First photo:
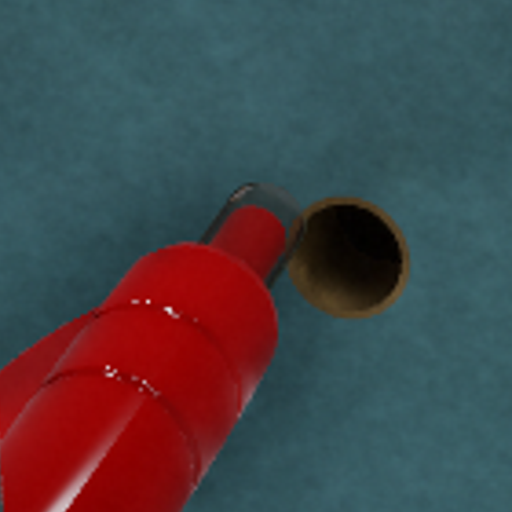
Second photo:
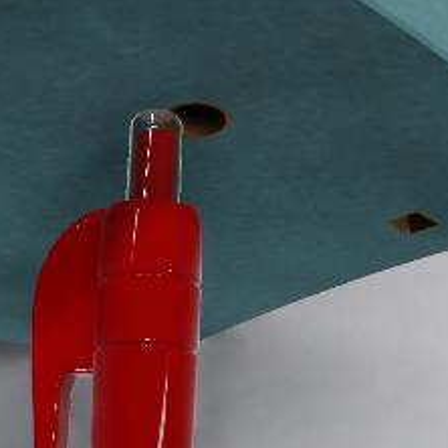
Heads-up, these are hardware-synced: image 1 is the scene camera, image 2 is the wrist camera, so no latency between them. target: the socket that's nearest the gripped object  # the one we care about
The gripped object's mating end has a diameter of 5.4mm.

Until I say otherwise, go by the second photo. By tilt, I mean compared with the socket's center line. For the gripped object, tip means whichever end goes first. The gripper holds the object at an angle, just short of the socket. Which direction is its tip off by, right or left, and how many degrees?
Right, 6.1 degrees

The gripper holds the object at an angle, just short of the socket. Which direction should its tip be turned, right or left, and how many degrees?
Left, 6.1 degrees

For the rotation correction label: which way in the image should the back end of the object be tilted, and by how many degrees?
Right, 6.1°

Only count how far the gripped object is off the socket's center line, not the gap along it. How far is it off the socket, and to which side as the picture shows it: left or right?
3.7 mm to the left

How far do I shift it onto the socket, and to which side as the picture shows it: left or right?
3.7 mm to the right

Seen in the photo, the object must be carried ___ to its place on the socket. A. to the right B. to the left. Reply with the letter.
A

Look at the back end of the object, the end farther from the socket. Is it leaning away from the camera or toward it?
Away

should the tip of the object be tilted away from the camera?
yes

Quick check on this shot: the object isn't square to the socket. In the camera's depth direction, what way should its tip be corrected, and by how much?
Away from the camera, 12.0°

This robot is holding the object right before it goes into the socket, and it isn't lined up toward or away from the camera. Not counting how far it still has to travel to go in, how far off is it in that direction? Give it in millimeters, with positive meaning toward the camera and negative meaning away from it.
+4.0 mm

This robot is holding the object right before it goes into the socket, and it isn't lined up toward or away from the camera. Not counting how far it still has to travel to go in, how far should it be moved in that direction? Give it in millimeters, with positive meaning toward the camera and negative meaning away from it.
-4.0 mm
